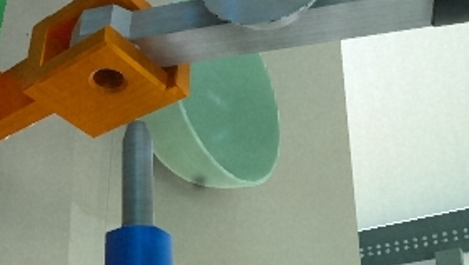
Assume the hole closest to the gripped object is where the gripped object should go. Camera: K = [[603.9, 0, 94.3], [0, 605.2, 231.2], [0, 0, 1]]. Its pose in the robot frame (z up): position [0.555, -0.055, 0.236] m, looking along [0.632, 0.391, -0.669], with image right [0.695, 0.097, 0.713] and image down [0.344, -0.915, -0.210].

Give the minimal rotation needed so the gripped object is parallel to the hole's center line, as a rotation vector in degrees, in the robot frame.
[4, 0, -3]
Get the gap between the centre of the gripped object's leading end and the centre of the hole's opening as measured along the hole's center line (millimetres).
10.1 mm
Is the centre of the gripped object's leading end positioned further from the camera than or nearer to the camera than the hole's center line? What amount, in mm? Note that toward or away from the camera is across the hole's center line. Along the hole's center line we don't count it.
nearer, 0.7 mm
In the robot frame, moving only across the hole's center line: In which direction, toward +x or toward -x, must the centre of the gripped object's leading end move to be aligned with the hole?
-x
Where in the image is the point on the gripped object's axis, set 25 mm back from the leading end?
(137, 240)
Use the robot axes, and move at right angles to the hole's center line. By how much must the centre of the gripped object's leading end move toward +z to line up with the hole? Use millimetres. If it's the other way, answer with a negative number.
-5.3
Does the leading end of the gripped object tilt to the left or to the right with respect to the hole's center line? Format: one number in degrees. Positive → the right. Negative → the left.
-5
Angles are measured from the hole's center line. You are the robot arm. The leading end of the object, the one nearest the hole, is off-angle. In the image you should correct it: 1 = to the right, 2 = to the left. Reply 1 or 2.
1
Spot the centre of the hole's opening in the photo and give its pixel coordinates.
(108, 81)
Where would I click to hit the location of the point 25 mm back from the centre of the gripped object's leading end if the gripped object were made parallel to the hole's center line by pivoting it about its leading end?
(126, 240)
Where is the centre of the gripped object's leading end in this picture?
(137, 124)
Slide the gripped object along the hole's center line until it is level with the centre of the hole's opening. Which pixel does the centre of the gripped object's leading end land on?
(141, 82)
